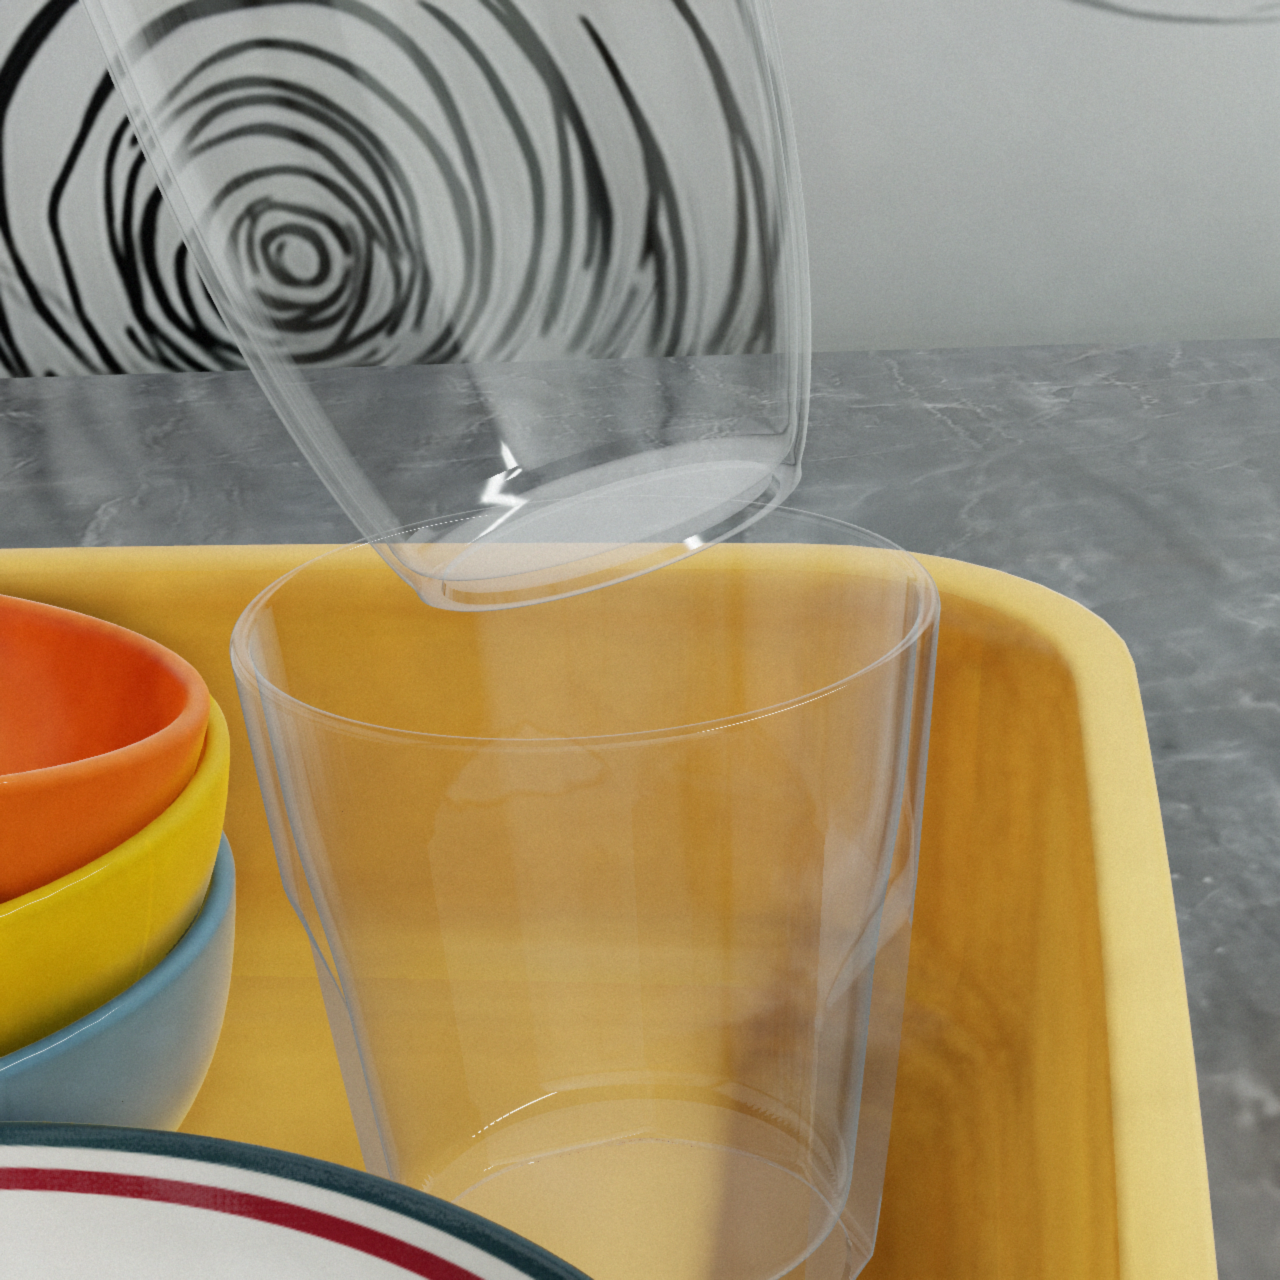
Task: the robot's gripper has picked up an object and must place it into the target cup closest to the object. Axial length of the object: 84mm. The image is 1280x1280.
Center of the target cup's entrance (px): (584, 605)
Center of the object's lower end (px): (610, 534)
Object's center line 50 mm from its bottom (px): (474, 120)
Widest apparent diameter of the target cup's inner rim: 669 px
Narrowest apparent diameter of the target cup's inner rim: 235 px
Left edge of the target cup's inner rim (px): (247, 627)
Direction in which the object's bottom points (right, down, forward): [0.30, 0.91, 0.27]
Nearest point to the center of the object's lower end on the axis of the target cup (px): (579, 536)
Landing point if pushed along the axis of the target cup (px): (614, 603)
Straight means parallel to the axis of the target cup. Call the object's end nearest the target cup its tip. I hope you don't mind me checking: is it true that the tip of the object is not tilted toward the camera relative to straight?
No
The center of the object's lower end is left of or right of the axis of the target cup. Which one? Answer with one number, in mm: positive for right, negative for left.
4
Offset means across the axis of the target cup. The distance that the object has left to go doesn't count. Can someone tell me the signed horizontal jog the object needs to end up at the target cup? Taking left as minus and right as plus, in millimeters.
-4 mm
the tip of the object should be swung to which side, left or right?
left
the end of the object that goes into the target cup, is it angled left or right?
right
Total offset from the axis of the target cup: 4 mm
